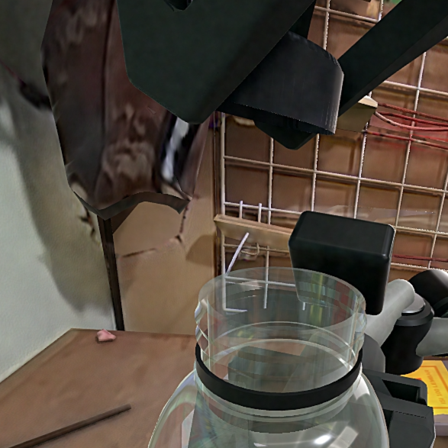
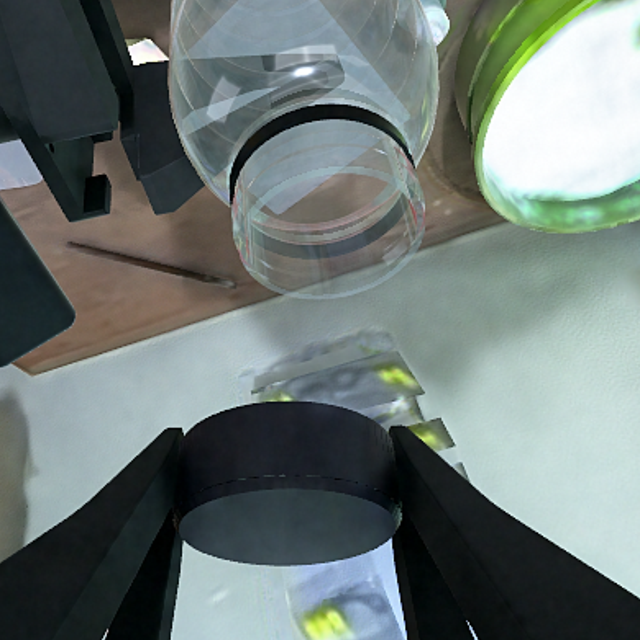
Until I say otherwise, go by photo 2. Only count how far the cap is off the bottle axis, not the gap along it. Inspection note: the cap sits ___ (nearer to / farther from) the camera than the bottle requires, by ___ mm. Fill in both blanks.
Farther from, 16.1 mm
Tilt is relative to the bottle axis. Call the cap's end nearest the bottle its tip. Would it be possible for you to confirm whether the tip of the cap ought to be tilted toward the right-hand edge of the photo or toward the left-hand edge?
It ought to be tilted toward the left-hand edge.
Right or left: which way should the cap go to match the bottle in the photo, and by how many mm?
Right, 14.0 mm
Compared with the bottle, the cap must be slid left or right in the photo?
Right
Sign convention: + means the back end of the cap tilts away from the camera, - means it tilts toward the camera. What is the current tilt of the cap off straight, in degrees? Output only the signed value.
-2
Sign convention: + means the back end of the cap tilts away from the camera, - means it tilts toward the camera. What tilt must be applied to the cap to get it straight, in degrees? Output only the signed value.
+2
